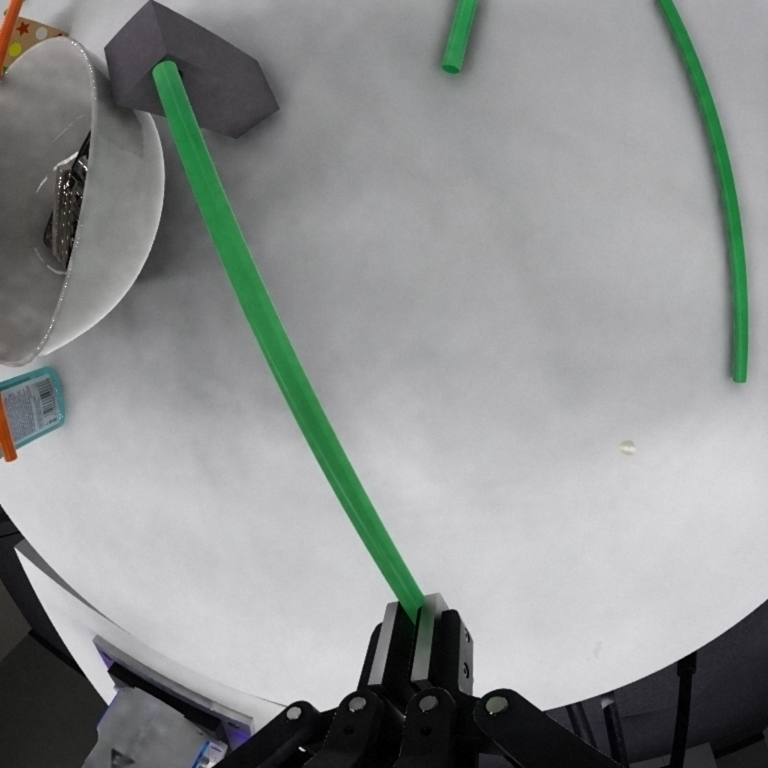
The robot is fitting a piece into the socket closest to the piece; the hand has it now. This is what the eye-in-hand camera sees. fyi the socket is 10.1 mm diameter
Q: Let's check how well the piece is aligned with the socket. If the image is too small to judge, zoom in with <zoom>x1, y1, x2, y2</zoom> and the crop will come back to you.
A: <zoom>110, 10, 240, 140</zoom>
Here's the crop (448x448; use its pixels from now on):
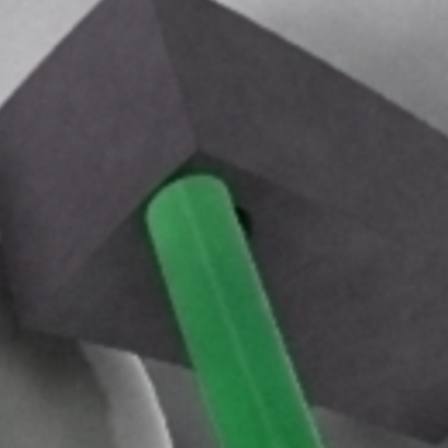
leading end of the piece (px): (186,205)
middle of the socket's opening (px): (205,239)
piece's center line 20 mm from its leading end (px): (233,340)
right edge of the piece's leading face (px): (226,189)
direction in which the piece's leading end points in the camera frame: [-0.42, -0.89, -0.17]
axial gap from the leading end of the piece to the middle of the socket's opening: 2.1 mm
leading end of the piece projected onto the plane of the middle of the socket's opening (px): (182,192)
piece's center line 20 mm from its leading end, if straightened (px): (232,344)
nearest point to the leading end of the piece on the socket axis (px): (209,252)
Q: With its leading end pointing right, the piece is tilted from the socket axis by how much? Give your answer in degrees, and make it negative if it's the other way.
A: -1
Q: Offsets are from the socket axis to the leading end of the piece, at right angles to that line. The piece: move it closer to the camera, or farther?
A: Farther
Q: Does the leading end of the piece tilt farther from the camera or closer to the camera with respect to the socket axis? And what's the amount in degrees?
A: 2 degrees farther
